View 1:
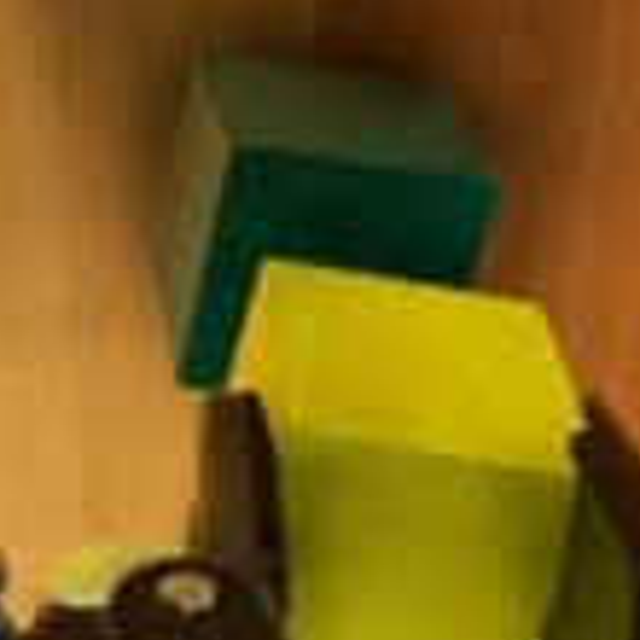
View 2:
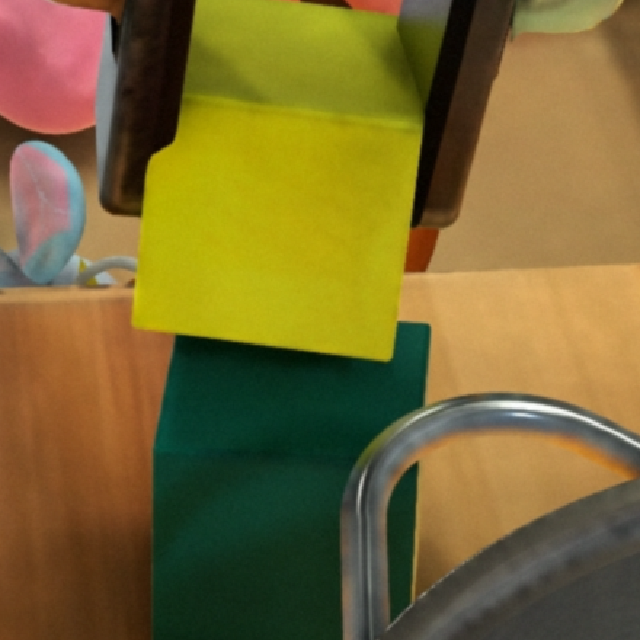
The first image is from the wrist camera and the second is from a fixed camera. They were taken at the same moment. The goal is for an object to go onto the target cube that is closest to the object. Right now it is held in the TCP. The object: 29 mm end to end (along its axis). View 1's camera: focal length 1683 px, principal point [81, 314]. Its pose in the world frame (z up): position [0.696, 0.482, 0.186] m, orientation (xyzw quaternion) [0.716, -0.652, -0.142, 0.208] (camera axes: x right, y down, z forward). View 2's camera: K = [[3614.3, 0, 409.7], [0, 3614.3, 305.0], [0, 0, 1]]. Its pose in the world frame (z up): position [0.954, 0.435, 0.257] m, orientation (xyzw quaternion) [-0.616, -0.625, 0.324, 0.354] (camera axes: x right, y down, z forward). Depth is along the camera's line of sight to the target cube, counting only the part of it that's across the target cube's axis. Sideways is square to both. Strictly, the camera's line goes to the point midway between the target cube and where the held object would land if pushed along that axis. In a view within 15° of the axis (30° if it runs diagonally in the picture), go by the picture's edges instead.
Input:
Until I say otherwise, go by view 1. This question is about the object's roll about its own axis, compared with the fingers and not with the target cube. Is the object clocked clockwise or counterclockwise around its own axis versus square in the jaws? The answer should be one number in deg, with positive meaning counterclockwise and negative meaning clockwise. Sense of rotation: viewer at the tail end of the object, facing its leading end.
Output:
-10.8
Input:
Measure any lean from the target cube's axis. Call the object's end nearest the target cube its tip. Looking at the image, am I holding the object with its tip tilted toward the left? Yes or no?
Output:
No
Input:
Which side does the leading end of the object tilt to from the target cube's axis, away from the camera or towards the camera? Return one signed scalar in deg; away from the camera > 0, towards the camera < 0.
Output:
-1.4
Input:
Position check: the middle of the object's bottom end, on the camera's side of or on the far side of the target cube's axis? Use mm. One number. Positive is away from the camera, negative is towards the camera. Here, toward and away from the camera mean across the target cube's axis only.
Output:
8.5
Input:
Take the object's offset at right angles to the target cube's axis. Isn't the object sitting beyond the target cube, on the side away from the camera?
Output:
Yes
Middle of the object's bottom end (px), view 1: [364, 392]
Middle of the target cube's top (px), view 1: [336, 289]
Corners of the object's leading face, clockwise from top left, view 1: [263, 254], [541, 302], [455, 518], [200, 477]
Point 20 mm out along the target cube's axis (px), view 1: [377, 387]
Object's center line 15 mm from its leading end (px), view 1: [383, 481]
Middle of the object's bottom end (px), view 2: [272, 286]
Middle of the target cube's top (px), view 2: [295, 382]
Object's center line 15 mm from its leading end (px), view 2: [286, 168]
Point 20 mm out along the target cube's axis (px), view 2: [300, 231]
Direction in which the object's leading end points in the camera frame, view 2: [-0.12, 0.87, 0.47]
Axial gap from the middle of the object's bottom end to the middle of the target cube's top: 7.6 mm
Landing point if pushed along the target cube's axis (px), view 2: [271, 342]
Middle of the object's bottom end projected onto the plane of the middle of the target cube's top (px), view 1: [349, 356]
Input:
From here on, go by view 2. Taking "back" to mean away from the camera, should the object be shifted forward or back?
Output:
forward
